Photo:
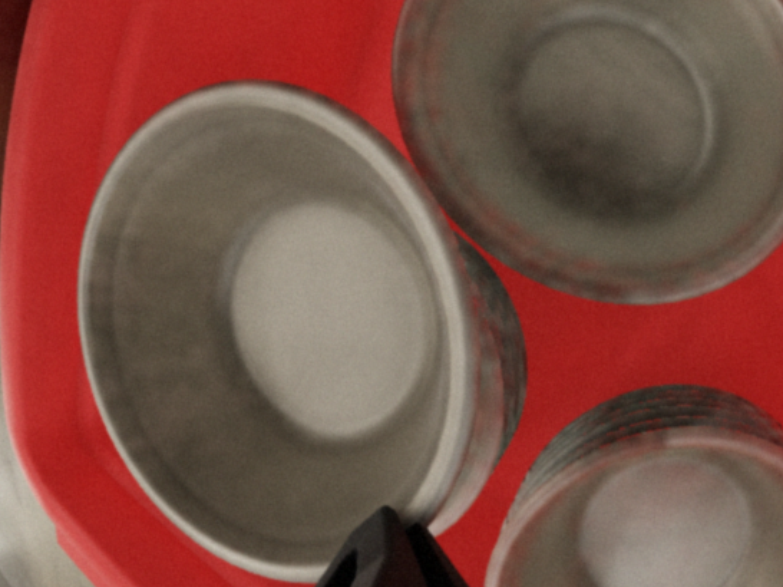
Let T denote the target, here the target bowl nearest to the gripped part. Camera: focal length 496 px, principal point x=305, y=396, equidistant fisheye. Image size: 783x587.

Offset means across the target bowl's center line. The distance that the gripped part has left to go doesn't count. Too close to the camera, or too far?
Too close.

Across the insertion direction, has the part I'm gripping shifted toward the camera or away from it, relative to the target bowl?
It has shifted toward the camera.

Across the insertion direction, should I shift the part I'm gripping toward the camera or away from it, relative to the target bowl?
I should shift it away from the camera.

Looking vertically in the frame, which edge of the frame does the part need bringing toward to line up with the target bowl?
The bottom edge
